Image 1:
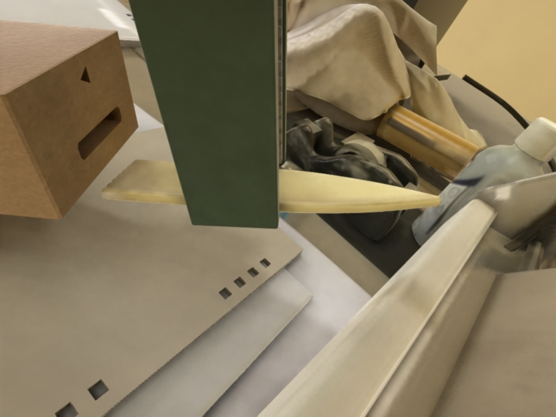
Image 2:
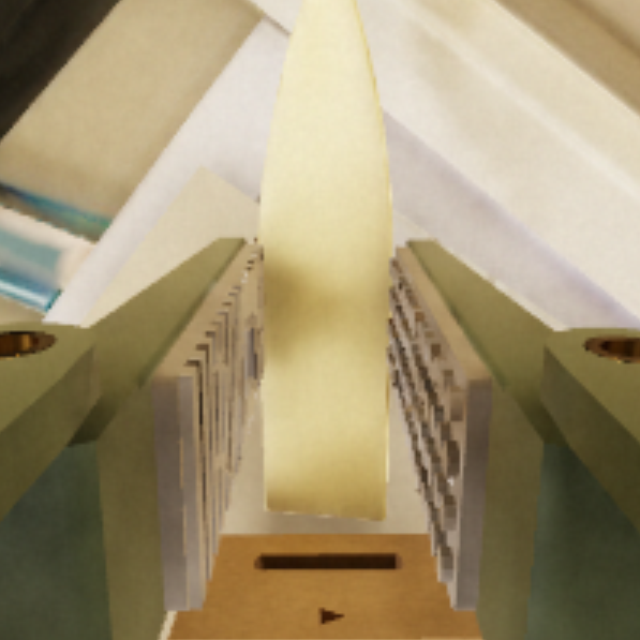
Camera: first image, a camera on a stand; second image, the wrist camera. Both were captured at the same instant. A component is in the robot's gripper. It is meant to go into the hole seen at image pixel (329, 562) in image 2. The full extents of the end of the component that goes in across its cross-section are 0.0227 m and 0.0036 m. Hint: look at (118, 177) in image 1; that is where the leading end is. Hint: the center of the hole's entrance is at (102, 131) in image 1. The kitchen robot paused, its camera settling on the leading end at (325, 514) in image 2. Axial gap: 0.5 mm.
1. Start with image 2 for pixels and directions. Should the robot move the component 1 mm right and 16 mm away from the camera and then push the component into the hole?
Not yet. That move goes the wrong way. Roll the component 9° counterclockwise, as seen from its back end. Shift the component 1 mm right and 16 mm towards the camera. Then push it straight in.

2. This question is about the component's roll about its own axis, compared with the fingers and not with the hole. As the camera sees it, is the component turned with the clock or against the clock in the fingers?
with
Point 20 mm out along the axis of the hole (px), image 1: (173, 137)
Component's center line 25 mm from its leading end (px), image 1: (198, 183)
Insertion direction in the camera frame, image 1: [-1.00, -0.09, 0.01]
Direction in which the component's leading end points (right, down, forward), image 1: [-1.00, -0.07, 0.03]
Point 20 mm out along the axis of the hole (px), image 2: (329, 445)
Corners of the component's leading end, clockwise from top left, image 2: (268, 505), (386, 514), (385, 523), (263, 514)
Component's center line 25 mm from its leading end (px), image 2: (325, 384)
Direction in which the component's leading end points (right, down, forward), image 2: [-0.01, 0.98, 0.22]
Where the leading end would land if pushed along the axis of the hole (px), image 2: (325, 516)
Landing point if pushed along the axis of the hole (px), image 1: (117, 177)

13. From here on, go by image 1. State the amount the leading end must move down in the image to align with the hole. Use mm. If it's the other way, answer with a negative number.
-13
